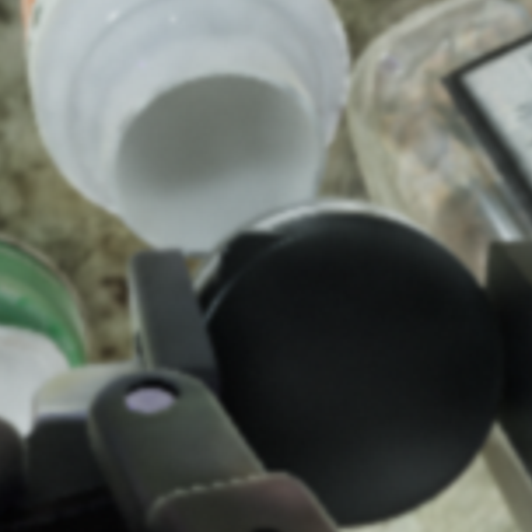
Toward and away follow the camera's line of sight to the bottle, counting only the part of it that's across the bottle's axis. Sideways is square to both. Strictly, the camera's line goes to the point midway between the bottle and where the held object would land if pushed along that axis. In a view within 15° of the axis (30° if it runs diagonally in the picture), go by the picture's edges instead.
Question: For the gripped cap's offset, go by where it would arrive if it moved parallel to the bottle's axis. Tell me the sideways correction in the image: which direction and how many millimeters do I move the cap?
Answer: Left, 6 mm
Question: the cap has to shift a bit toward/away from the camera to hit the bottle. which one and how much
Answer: toward, 17 mm
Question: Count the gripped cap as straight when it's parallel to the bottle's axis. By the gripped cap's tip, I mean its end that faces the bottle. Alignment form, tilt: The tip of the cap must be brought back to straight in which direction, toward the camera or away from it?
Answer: The tip must be brought back 24° toward the camera.
